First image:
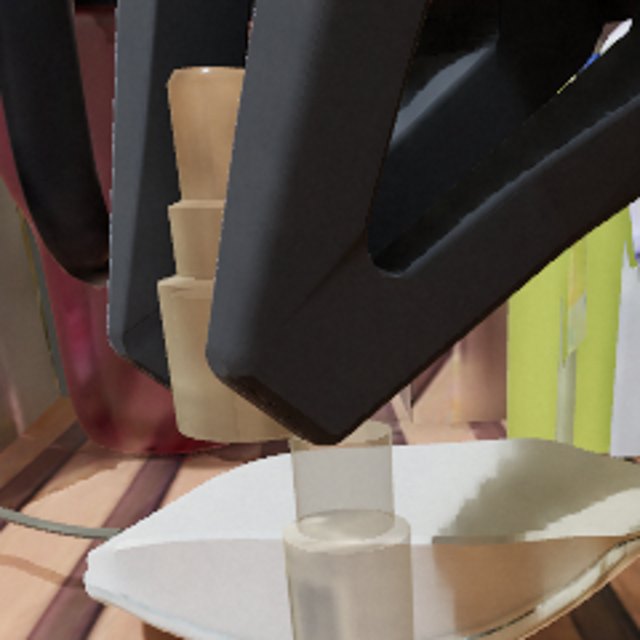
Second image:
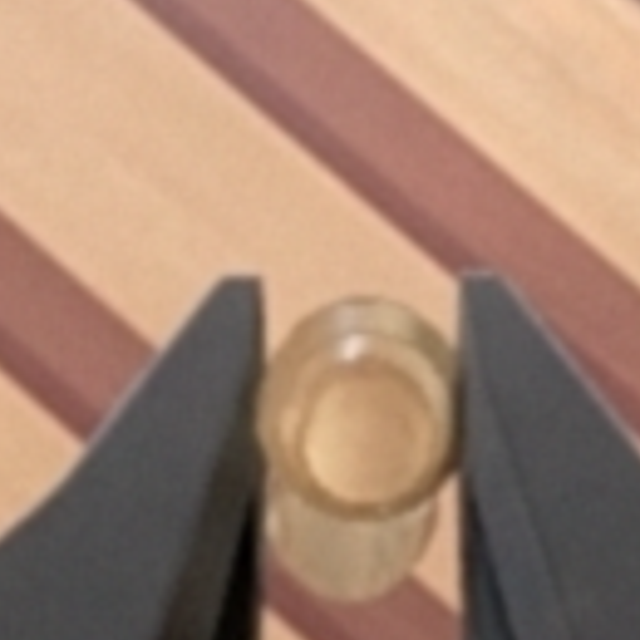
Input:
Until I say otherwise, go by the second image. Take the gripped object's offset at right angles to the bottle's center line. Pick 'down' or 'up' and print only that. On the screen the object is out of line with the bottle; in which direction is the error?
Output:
up

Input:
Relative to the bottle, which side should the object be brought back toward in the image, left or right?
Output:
Left

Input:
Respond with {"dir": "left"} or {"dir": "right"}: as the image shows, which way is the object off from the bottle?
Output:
{"dir": "right"}

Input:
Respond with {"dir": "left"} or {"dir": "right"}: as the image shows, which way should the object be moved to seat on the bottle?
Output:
{"dir": "left"}
